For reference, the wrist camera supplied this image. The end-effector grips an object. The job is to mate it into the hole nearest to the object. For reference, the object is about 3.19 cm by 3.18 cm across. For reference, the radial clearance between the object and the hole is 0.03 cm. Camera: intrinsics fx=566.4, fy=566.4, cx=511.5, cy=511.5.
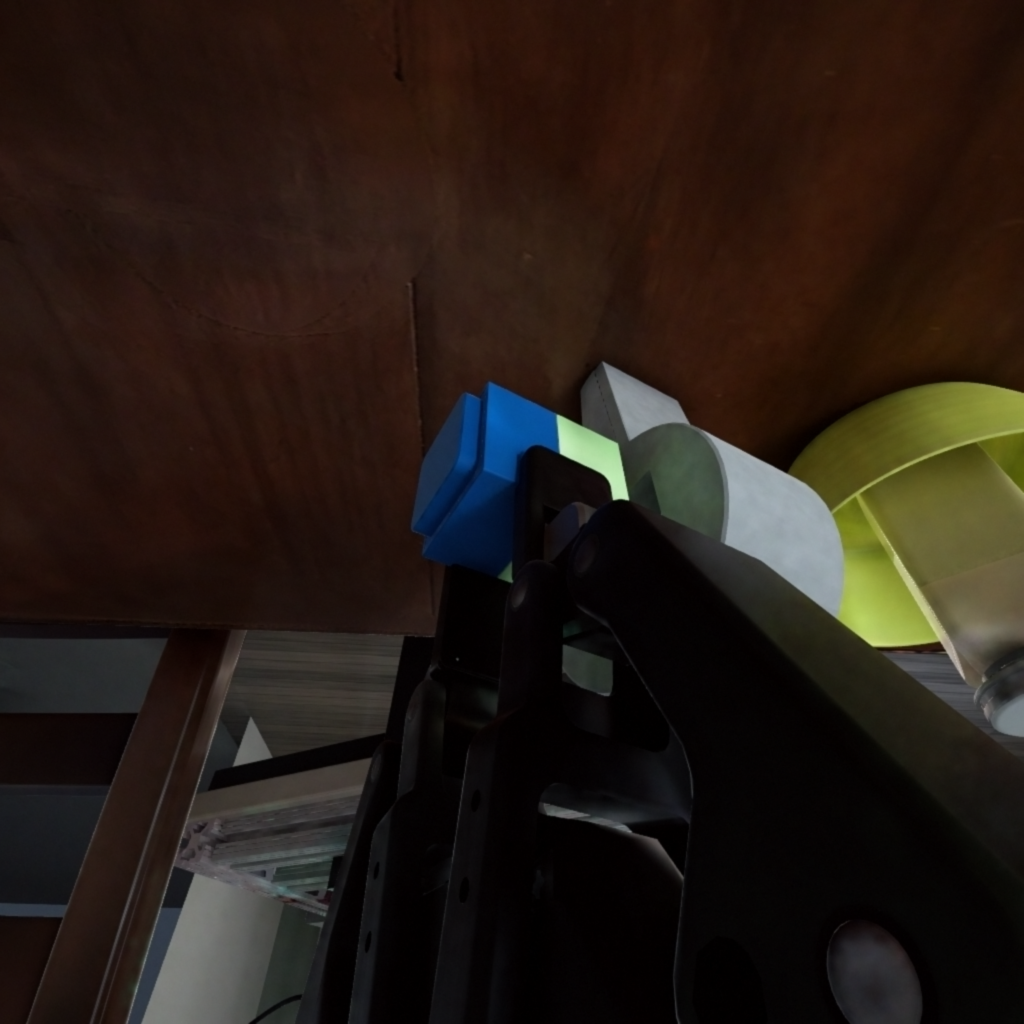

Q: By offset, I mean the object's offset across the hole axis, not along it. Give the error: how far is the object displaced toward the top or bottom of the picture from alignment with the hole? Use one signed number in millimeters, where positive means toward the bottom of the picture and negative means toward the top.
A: -3.5 mm

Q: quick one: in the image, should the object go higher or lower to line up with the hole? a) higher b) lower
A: b

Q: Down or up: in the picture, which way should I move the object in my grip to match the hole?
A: down

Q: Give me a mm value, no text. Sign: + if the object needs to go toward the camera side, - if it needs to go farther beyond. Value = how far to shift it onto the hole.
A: 2.6
